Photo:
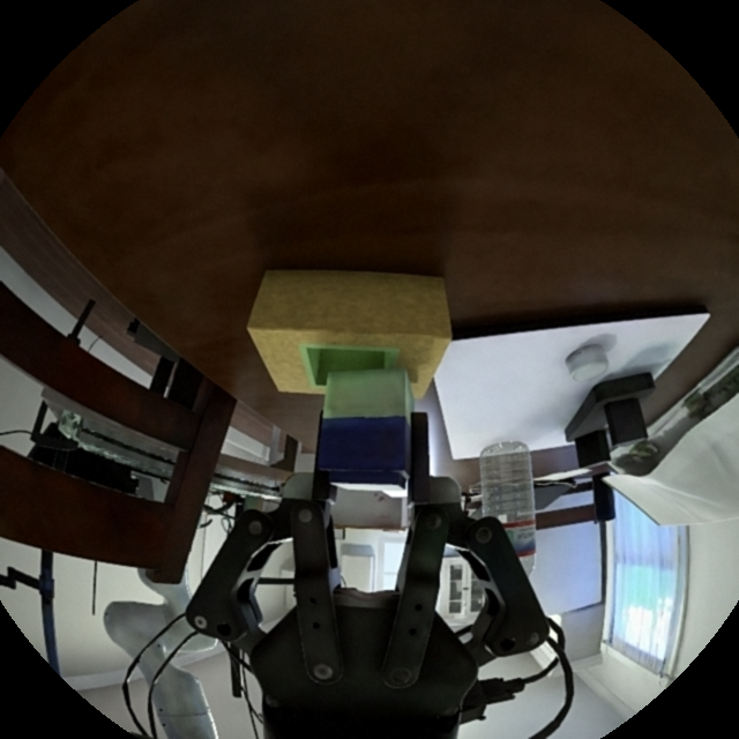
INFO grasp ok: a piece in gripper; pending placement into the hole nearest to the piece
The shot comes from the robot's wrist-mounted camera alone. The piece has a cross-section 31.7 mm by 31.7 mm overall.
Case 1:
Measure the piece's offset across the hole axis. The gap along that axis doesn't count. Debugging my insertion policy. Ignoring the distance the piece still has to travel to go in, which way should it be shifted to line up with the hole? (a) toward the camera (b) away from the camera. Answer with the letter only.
a
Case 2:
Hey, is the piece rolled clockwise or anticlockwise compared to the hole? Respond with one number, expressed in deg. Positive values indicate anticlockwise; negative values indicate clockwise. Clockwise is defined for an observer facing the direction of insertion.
16
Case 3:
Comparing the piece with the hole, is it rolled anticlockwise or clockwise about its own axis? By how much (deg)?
anticlockwise, 16 degrees
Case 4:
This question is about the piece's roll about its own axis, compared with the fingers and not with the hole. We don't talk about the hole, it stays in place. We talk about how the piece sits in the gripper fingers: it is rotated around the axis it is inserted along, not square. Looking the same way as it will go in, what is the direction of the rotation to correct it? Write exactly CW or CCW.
CW
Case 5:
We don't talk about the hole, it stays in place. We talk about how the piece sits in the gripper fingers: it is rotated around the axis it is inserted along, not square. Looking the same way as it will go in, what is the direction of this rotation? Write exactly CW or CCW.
CCW
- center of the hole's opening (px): (349, 370)
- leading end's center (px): (374, 386)
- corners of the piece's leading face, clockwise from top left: (327, 372), (405, 366), (414, 398), (350, 401)
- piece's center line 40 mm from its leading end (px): (369, 478)
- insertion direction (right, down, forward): [0.03, -0.88, 0.48]
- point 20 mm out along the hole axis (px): (346, 413)
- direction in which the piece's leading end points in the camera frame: [0.05, -0.89, 0.46]
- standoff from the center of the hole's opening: 5.0 mm
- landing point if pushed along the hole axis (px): (374, 376)
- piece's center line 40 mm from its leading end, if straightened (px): (371, 478)
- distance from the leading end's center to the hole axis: 12.0 mm
